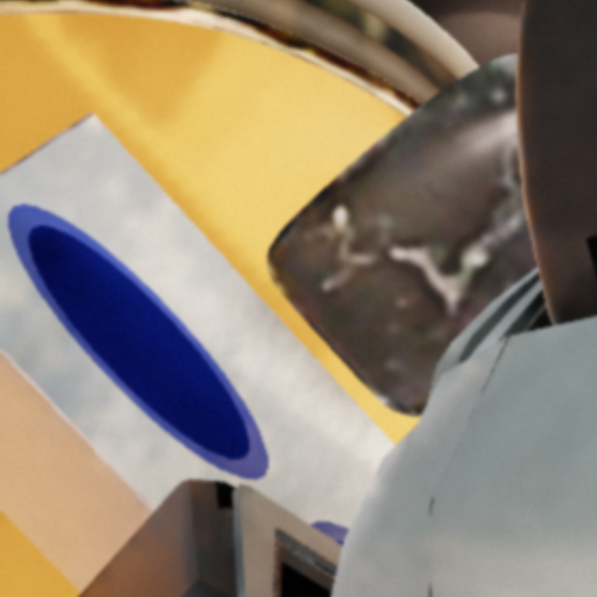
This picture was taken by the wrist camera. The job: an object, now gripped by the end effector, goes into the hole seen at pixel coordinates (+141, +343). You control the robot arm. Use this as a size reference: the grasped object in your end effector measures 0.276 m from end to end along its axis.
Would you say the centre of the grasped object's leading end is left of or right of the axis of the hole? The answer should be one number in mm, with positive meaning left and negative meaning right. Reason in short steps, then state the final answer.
Leading end at [328, 346], hole at [141, 343]
Gap along the axis ≈ 4.7 mm
Pushed straight in, it lands at [316, 353]
Its miss has a component of 172.8 px right
Scale that way ≈ 6.82 px/mm
Offset = 172.8 / 6.82 = 25.3 mm
So: -25.3
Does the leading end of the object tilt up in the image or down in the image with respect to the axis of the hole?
down
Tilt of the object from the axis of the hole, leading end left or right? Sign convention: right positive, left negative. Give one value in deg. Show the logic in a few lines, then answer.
Leading end at [328, 346]
30 mm back along its center line: [462, 247]
If it were straight, that would be at [414, 294]
The difference has a component of 48.9 px right
At about 6.67 px/mm, that's 48.9 / 6.67 = 7.3 mm
Its rear end leans asin(7.3 / 30) = 14° that way, so its leading end points left
So: -14
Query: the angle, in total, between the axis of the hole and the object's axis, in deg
24
